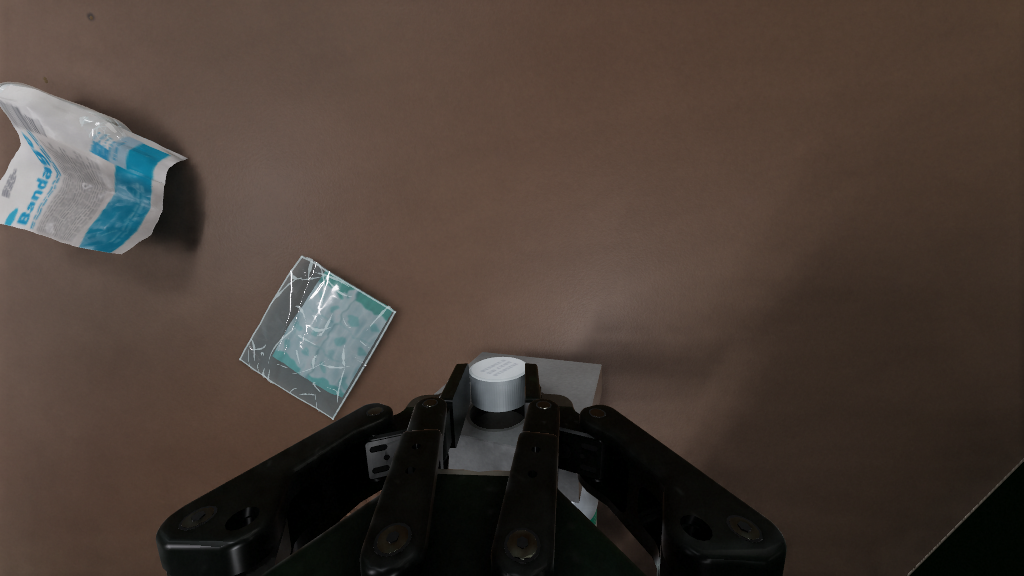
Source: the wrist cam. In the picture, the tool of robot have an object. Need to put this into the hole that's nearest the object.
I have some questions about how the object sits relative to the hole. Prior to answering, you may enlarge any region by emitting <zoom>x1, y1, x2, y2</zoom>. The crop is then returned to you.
<zoom>420, 350, 560, 490</zoom>
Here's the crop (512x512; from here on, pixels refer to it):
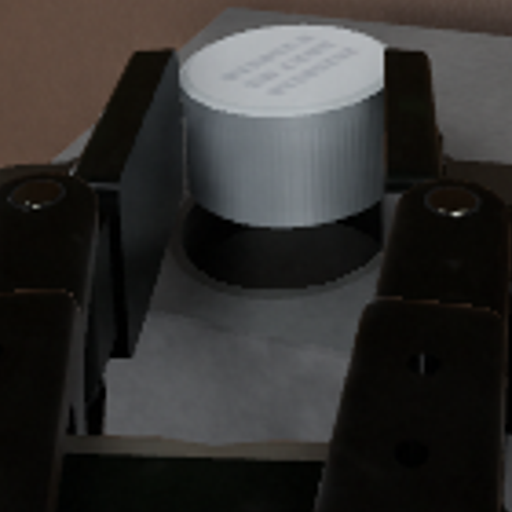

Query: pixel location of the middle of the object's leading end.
(294, 169)

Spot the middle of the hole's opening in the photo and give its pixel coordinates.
(287, 222)

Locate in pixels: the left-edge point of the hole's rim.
(181, 232)

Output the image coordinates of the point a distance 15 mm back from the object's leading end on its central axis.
(288, 68)

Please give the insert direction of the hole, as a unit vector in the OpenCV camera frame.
[0.06, 0.98, 0.20]

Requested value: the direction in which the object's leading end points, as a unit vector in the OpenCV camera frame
[0.04, 0.99, 0.16]

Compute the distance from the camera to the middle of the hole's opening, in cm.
17.9 cm

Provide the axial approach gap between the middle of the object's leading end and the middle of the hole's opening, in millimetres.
10.1 mm

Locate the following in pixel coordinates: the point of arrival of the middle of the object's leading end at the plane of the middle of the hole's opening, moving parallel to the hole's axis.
(299, 234)

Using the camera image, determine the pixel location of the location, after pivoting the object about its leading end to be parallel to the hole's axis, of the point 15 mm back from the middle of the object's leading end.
(287, 70)

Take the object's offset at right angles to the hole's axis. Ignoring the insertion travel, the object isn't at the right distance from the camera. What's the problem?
It's too close to the camera.

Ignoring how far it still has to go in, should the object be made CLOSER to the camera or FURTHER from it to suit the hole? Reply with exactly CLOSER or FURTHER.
FURTHER

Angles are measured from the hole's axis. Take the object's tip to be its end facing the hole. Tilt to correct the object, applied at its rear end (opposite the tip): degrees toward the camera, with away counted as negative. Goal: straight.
2°

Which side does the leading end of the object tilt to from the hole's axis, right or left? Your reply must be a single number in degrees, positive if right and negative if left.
-1
